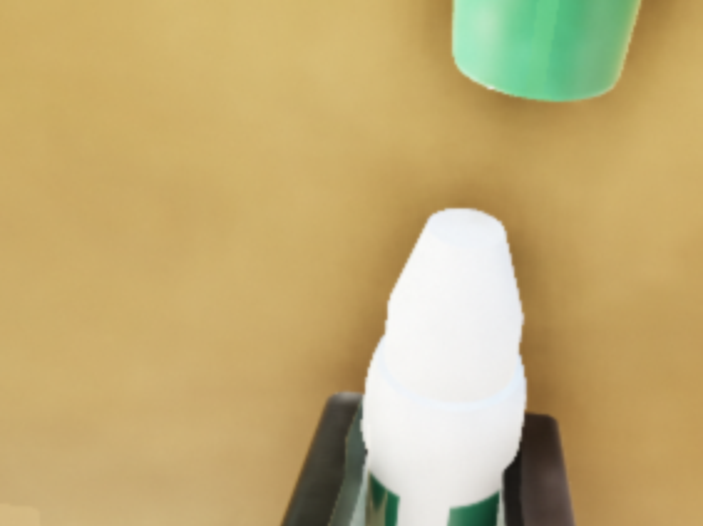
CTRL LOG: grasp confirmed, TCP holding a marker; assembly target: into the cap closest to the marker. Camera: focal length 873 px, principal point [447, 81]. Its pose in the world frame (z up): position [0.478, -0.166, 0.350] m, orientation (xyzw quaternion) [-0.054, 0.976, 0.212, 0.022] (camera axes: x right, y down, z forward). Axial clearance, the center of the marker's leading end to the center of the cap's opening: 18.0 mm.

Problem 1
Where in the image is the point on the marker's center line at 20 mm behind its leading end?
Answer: [446, 384]
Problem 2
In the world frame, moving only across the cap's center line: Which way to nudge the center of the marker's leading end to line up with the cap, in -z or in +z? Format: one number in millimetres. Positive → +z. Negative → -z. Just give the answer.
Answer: -2.3
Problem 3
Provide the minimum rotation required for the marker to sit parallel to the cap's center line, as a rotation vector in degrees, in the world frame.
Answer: [-4, 0, 0]
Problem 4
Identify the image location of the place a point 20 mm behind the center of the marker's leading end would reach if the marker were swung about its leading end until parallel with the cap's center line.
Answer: [447, 376]
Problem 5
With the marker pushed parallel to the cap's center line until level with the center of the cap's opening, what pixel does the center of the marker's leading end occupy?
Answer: [486, 68]
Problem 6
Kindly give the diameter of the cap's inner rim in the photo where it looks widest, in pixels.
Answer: 152
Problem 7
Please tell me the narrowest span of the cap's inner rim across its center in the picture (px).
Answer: 58
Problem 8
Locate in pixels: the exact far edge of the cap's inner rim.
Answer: [537, 37]
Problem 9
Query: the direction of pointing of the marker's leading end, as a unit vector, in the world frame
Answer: [0.00, -1.00, -0.07]
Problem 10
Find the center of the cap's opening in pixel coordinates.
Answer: [535, 64]
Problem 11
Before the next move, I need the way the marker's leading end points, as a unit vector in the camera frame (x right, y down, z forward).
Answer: [0.10, -0.93, -0.35]
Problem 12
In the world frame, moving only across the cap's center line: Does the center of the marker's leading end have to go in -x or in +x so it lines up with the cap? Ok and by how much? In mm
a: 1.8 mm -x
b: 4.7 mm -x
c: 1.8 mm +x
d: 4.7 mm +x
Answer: b
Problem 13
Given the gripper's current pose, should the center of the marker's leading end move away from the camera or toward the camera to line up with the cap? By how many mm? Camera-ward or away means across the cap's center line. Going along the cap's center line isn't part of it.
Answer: 2.5 mm away
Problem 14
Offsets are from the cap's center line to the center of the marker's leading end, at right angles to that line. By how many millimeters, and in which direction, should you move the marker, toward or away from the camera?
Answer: 2.5 mm away from the camera
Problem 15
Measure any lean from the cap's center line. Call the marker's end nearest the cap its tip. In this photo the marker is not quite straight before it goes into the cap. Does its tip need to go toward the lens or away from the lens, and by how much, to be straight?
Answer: Toward the lens, 4°
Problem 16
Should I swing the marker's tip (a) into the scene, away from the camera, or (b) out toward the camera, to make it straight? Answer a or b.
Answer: b
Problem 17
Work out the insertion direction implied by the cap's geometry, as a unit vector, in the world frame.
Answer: [0.00, -1.00, 0.00]
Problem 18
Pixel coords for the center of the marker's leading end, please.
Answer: [466, 227]
